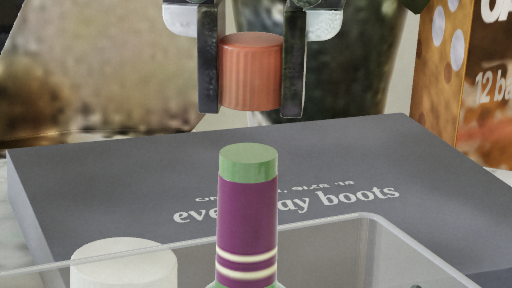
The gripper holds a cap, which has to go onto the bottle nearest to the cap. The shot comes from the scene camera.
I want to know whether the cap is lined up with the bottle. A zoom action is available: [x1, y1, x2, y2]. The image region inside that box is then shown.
[140, 0, 380, 240]
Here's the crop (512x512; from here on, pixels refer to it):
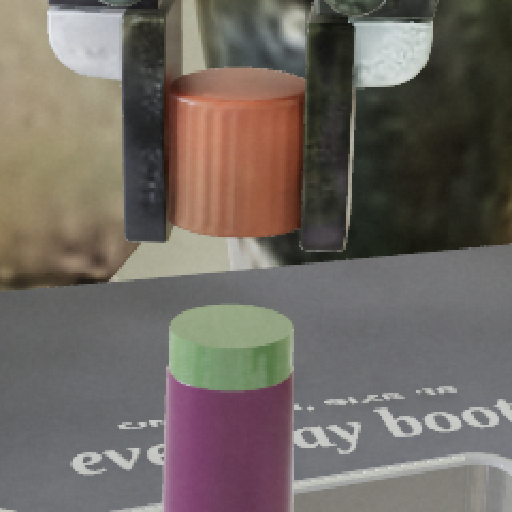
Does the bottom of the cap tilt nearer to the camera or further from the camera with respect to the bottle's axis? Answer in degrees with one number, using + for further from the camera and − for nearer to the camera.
0
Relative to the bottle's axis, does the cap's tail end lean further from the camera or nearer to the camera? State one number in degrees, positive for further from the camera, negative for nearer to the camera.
0
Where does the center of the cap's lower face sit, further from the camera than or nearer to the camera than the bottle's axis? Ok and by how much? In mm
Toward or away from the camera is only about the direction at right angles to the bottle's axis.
Nearer, 4 mm
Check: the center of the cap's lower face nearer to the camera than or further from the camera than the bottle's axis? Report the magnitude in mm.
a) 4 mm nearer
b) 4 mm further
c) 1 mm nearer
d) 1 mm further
a
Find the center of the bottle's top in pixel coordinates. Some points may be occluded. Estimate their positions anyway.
[231, 325]
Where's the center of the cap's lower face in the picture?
[238, 215]
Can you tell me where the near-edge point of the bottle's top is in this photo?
[231, 347]
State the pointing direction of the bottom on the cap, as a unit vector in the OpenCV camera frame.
[-0.02, 0.94, 0.34]
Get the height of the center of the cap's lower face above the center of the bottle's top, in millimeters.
20 mm
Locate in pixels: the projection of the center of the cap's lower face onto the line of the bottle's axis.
[233, 207]
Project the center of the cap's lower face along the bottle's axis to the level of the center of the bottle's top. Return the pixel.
[236, 334]
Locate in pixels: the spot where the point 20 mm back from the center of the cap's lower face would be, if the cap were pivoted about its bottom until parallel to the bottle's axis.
[241, 95]
